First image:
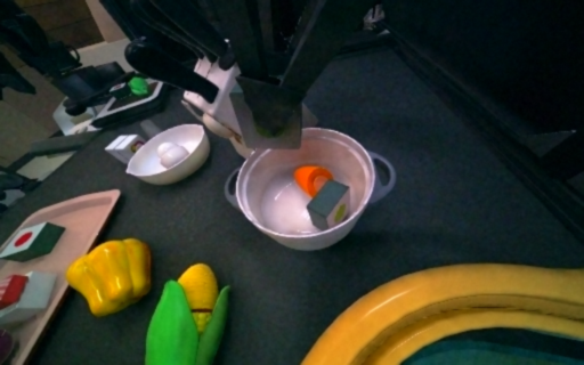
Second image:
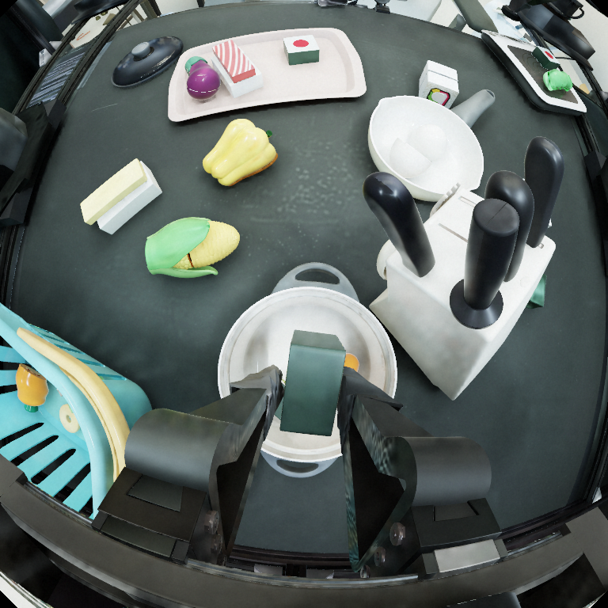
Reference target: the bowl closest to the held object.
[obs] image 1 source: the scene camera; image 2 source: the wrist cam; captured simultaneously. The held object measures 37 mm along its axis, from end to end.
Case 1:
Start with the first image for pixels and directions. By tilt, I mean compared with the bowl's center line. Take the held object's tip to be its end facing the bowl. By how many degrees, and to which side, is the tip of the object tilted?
8° to the left
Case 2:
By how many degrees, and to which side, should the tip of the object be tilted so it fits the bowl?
8° to the right
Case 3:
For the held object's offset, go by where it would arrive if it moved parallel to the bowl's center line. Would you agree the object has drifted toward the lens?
No
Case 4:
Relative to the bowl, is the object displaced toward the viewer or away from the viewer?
Away from the viewer
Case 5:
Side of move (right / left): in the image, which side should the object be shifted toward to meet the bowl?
Right
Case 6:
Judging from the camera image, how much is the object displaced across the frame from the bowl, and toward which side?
12.3 mm toward the left
